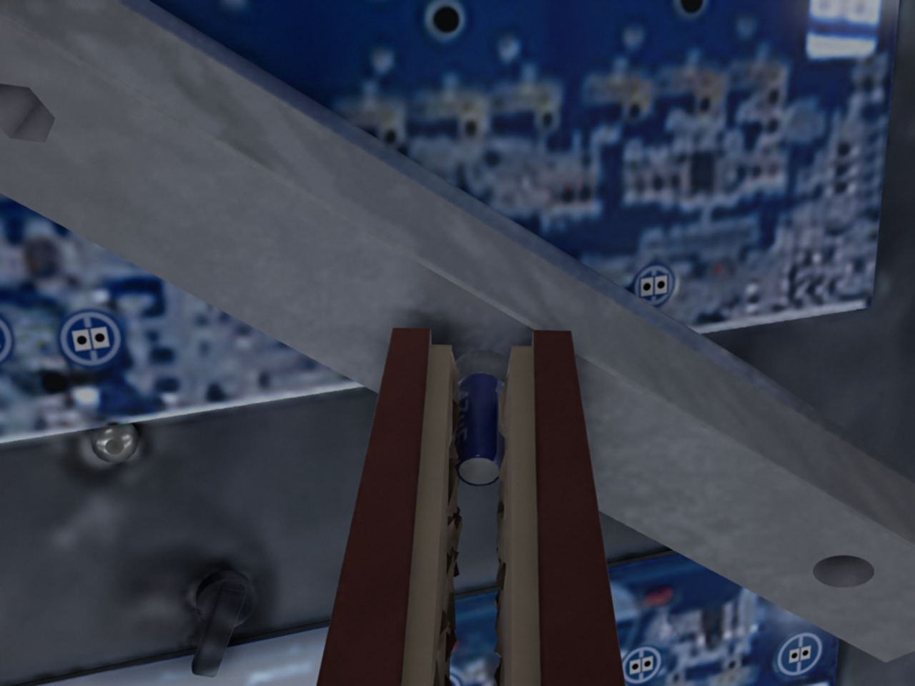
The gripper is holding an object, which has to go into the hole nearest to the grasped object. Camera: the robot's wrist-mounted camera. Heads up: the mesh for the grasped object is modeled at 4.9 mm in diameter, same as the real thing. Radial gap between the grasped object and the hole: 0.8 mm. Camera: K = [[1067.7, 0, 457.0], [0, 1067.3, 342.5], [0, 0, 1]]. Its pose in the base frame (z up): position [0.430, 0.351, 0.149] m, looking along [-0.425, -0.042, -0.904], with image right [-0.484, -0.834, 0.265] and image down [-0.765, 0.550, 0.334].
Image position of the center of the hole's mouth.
[486, 373]
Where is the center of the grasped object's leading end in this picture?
[481, 387]
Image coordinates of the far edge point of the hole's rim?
[482, 394]
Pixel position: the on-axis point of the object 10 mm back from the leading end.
[479, 463]
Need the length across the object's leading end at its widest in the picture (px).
51 px
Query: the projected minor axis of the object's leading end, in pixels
36 px
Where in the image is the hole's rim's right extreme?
[519, 379]
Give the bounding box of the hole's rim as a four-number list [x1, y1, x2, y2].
[453, 350, 519, 395]
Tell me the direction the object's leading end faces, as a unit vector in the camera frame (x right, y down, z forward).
[0.04, -0.67, 0.74]
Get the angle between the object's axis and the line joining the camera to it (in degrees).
45°
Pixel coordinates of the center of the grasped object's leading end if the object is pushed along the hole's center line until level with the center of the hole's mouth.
[483, 373]
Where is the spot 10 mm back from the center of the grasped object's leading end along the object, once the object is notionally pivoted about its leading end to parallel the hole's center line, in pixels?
[465, 467]
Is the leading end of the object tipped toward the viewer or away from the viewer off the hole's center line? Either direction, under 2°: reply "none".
Away
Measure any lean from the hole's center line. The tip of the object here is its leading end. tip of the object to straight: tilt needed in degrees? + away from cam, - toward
-5°
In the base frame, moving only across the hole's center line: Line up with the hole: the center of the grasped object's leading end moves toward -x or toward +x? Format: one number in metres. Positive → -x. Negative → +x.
0.0001
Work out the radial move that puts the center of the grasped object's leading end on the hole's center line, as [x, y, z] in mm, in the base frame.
[-0.1, -0.2, 0.1]
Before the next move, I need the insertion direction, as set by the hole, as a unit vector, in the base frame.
[0.18, -0.55, -0.81]
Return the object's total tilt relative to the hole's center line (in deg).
8°
